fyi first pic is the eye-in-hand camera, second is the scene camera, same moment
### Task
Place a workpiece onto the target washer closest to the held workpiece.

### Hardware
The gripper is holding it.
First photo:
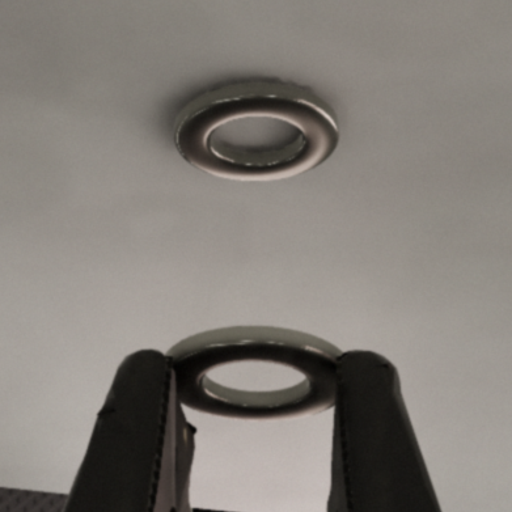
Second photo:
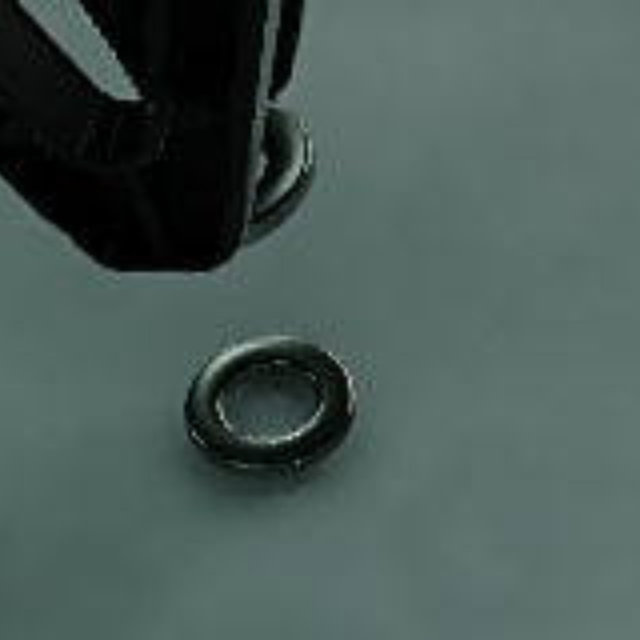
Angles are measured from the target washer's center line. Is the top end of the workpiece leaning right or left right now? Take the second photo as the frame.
Left
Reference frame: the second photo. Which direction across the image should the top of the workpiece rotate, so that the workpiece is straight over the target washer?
Right
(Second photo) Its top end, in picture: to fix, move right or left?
right
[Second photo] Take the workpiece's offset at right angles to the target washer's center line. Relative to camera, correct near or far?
Near
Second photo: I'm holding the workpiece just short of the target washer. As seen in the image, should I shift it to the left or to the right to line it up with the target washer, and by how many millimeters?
To the right, 2.6 mm
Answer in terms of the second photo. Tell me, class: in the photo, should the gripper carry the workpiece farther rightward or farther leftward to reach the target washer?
It should carry it farther rightward.
